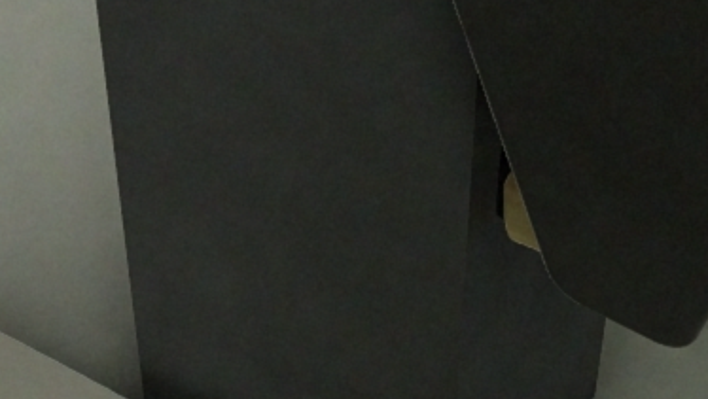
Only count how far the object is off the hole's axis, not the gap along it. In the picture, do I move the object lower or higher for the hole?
Move it higher in the picture.
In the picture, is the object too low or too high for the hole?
It's too low in the picture.
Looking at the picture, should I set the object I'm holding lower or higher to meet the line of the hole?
higher
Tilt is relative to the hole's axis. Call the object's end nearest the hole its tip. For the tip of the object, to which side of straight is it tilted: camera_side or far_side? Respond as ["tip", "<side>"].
["tip", "far_side"]
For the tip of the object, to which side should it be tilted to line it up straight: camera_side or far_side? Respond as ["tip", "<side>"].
["tip", "camera_side"]
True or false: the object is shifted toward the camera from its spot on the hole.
True
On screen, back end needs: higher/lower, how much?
Lower, 3°
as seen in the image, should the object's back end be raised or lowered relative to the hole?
it should be lowered.
